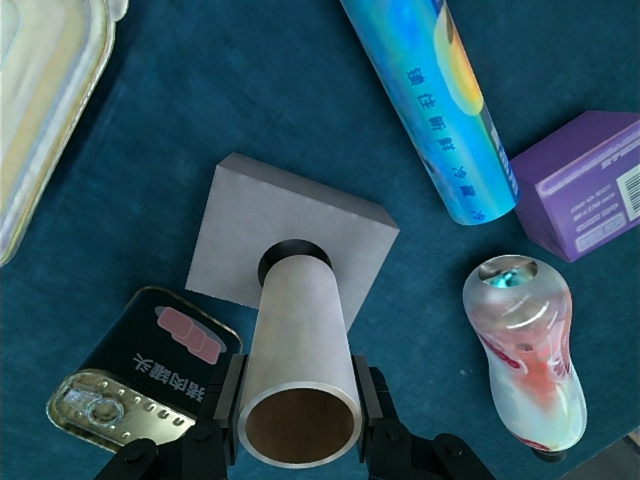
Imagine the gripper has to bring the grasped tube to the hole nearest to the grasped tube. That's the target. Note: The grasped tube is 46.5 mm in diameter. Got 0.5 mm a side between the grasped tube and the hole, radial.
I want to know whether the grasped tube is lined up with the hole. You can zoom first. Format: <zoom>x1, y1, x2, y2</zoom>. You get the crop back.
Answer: <zoom>120, 150, 450, 480</zoom>
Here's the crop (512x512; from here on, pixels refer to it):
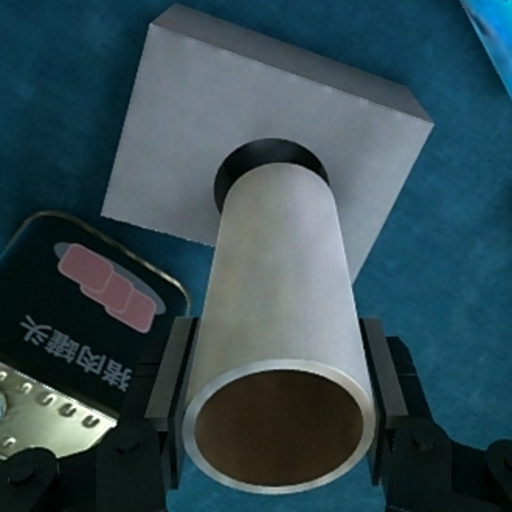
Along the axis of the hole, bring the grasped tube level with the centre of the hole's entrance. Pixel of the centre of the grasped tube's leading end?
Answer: [279, 211]
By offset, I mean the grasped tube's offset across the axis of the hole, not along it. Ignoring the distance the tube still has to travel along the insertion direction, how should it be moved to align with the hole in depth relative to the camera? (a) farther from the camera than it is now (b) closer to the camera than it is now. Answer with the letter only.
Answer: b
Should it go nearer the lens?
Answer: Yes
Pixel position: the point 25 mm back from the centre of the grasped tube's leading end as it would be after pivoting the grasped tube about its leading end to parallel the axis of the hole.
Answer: [279, 250]
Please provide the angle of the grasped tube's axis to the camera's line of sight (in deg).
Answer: 32
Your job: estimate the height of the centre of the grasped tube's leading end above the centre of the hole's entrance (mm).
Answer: 1.8
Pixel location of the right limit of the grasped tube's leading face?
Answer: [336, 214]
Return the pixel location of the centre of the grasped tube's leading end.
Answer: [279, 213]
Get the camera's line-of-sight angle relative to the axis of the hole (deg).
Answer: 29
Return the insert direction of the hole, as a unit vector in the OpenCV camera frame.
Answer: [-0.05, -0.40, 0.91]
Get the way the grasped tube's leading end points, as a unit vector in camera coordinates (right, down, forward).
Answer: [-0.05, -0.40, 0.92]
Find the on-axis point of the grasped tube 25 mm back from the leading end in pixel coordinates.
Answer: [279, 250]
